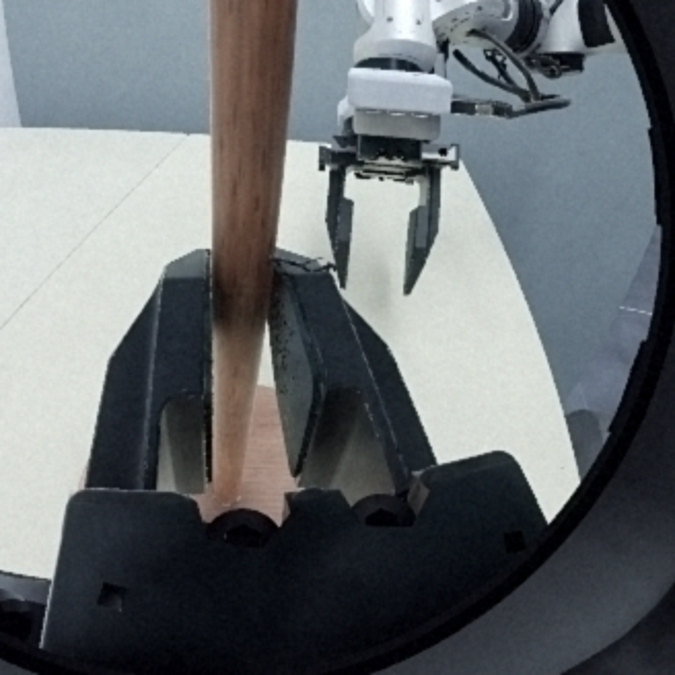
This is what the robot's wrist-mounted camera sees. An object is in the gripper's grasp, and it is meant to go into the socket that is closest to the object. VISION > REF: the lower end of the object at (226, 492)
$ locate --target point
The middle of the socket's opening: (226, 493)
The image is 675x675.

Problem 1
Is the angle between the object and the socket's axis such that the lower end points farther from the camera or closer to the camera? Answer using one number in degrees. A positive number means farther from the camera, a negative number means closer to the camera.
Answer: +10.5
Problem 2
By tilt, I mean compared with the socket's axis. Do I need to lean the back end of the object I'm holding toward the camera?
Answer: No.
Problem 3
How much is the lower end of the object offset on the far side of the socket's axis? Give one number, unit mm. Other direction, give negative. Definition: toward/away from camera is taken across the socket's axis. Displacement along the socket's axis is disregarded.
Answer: -1.8
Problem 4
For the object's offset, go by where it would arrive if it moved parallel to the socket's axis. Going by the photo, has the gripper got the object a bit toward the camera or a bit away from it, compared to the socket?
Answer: A bit toward the camera, 1.8 mm.
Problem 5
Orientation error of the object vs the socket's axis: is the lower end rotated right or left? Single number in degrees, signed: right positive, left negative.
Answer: -1.6
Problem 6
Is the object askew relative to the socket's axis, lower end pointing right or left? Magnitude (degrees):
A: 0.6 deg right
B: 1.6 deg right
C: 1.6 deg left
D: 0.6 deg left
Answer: C
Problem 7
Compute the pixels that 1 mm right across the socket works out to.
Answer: 2.1
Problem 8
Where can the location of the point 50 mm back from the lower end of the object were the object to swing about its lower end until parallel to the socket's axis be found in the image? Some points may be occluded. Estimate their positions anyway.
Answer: (225, 436)
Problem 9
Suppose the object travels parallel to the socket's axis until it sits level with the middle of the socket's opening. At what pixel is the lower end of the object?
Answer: (226, 496)
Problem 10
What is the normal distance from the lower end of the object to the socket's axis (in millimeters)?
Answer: 1.8 mm
